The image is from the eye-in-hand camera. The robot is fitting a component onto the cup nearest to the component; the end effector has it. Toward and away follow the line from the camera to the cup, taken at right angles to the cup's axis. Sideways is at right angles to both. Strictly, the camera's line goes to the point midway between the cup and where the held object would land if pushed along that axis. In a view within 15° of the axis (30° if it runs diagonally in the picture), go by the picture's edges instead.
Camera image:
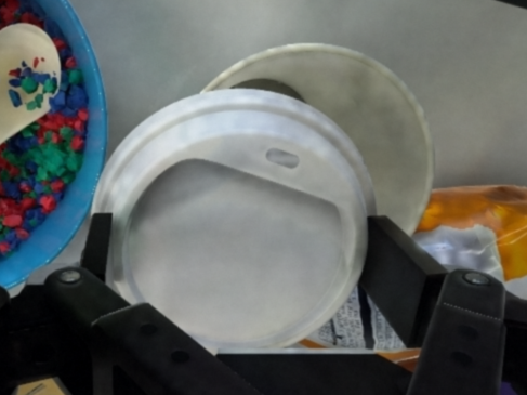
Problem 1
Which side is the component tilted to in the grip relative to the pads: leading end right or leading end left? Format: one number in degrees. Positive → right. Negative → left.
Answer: 2.3
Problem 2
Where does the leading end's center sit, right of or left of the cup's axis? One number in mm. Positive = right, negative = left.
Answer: -27
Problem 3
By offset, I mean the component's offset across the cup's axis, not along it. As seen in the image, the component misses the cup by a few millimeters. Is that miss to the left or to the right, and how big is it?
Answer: To the left, 27 mm
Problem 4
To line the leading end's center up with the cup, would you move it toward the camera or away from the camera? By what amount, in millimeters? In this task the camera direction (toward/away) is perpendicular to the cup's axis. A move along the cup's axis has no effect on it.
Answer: 1 mm toward
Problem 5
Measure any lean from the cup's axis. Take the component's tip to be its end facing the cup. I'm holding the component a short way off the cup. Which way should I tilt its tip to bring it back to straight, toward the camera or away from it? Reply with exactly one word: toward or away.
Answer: away
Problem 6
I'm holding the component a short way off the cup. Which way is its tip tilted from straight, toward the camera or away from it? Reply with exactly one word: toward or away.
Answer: toward
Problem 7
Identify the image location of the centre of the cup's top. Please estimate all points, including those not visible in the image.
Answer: [298, 181]
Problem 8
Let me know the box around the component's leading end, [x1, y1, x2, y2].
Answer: [90, 88, 374, 346]
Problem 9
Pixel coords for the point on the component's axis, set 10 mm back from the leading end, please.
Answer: [234, 244]
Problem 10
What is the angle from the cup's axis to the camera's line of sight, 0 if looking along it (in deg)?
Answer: 17.8
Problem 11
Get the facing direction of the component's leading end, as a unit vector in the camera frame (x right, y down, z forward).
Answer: [0.04, -0.40, 0.92]
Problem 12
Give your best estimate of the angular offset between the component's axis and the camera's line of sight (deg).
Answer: 25.7
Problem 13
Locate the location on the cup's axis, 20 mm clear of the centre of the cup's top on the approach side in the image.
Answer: [311, 196]
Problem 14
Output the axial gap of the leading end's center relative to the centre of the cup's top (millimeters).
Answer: 12
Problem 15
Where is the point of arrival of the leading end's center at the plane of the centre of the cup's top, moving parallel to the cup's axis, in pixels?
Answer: [228, 219]
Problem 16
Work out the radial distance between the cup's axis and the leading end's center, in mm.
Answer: 27
